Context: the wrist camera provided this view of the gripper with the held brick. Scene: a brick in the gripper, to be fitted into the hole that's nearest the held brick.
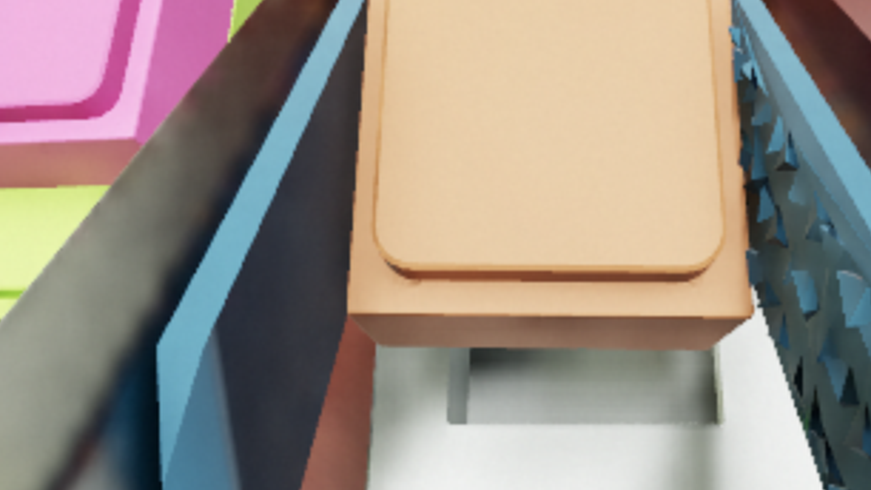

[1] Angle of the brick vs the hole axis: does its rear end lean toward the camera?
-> Yes
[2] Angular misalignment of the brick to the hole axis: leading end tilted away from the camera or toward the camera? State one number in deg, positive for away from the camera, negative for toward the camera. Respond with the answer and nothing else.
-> 7
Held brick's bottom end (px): (542, 186)
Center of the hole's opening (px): (580, 288)
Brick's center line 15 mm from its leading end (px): (545, 137)
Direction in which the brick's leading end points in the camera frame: [0.03, 0.36, 0.93]
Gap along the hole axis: 36.9 mm
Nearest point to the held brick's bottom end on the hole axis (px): (550, 188)
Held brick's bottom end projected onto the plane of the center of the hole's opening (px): (574, 287)
